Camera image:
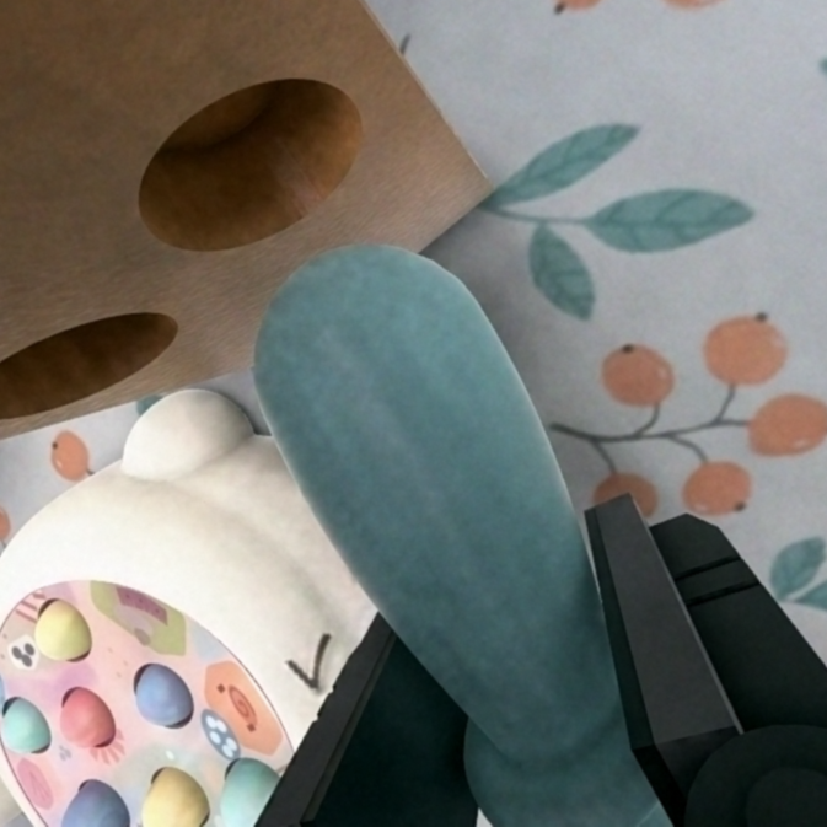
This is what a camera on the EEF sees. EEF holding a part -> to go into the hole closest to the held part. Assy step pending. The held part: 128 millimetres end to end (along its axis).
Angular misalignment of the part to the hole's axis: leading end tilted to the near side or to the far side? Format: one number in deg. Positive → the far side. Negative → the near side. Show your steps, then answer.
If it were straight, the part would be seen about 71° from end-on
It's seen about 70° from end-on
Its rear end leans 71 - 70 = 1° to the near side, so its leading end points to the far side
Answer: 1
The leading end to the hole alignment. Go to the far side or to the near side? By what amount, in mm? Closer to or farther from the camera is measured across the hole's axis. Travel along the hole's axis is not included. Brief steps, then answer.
Leading end at (323, 260), hole at (264, 179)
Gap along the axis ≈ 14.8 mm
Pushed straight in, it lands at (261, 170)
Its miss has a component of 8.8 px to the near side
Scale that way ≈ 4.2 px/mm
Offset = 8.8 / 4.2 = 2.1 mm
Answer: far side, 2.1 mm
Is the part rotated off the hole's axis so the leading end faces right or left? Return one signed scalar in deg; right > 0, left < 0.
7
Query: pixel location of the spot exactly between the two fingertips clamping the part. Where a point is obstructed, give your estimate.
(536, 624)
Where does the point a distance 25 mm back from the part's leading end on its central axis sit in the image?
(411, 425)
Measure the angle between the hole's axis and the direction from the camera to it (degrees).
60°
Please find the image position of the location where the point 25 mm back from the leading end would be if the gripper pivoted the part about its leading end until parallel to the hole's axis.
(430, 412)
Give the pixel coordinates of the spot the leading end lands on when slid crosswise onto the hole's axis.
(325, 265)
